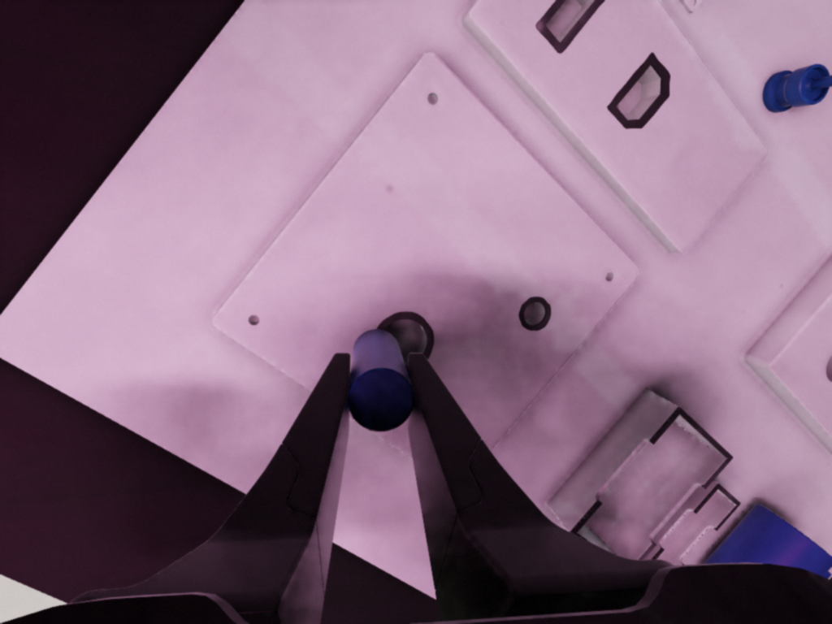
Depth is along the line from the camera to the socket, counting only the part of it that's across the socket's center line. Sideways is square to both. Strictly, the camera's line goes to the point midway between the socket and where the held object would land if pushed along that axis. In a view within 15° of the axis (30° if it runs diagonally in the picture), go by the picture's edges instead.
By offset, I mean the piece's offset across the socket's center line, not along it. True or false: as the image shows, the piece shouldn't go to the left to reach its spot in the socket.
True
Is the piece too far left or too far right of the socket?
left
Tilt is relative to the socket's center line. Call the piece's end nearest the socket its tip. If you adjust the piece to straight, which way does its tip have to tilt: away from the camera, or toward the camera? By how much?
Toward the camera, 8 degrees
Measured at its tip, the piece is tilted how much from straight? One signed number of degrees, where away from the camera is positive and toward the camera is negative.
+8°
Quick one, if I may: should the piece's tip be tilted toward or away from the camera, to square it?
Toward
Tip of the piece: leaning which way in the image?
Right
